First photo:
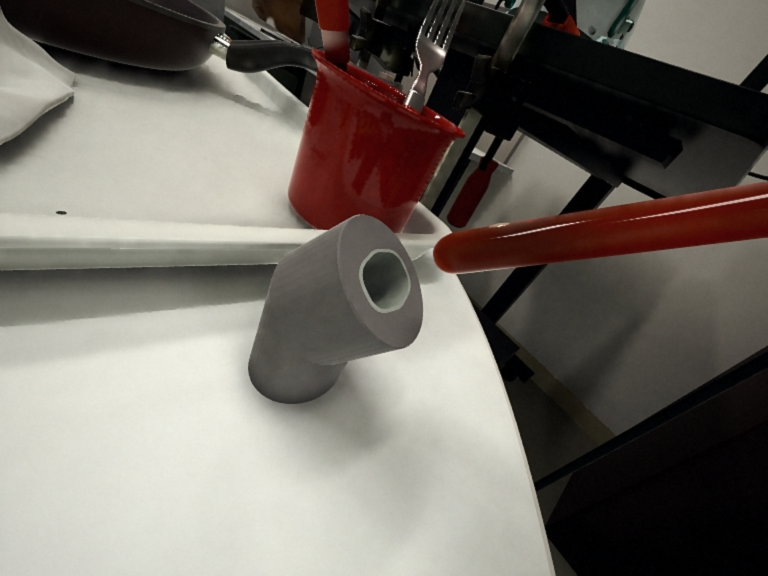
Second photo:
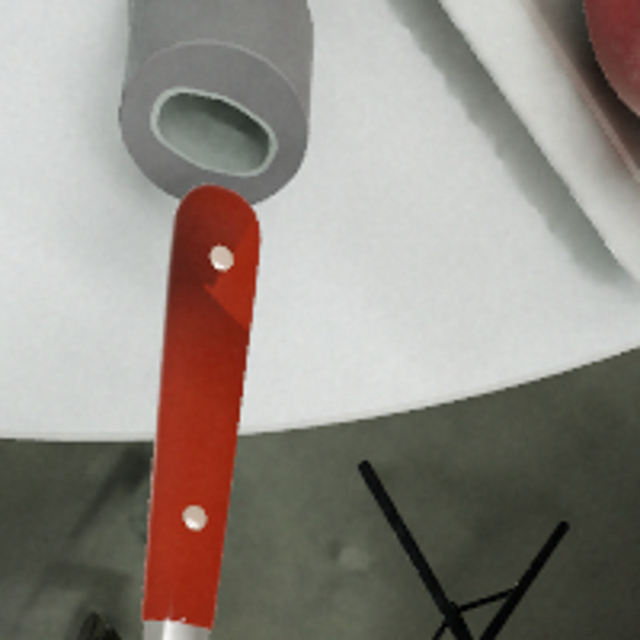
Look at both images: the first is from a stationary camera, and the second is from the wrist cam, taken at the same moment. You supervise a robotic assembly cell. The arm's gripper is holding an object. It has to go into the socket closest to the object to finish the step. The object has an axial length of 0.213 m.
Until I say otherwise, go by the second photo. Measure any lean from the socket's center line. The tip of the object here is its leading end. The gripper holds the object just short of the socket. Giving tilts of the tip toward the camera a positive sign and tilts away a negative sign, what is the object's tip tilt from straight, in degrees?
+14°

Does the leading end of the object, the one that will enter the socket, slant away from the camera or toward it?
toward

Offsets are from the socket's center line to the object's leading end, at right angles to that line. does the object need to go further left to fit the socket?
yes

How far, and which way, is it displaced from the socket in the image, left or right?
2 mm right
